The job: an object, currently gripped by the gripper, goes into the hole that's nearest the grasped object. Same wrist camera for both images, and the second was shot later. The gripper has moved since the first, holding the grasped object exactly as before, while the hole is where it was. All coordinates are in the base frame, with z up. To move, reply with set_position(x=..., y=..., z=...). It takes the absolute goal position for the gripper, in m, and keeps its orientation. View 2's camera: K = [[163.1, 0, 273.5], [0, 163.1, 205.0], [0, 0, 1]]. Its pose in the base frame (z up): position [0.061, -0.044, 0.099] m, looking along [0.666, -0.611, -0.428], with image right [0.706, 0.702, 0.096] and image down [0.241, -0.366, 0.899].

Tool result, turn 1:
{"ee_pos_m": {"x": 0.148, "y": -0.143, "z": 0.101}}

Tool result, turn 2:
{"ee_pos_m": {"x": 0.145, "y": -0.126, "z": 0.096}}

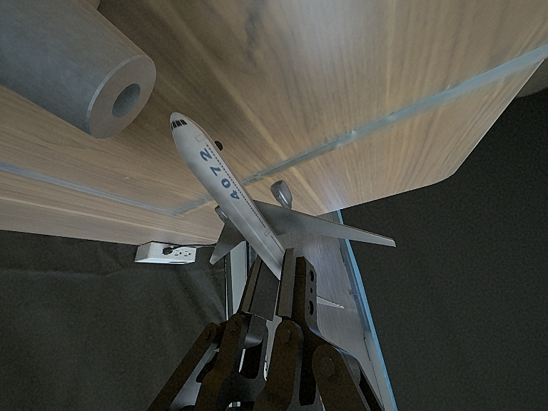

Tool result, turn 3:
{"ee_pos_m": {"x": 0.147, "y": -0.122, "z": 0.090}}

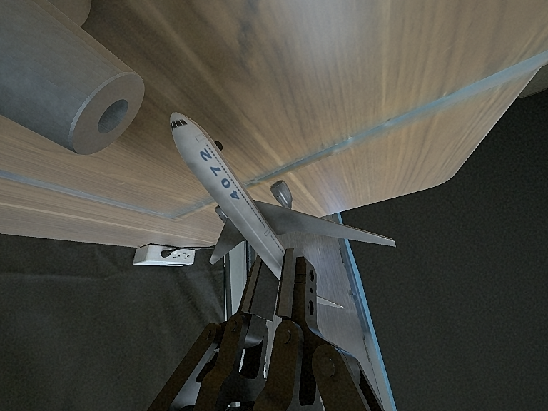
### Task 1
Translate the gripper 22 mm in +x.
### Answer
set_position(x=0.169, y=-0.122, z=0.090)
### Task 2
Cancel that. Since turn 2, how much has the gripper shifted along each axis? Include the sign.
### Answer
{"x": 0.002, "y": 0.004, "z": -0.006}
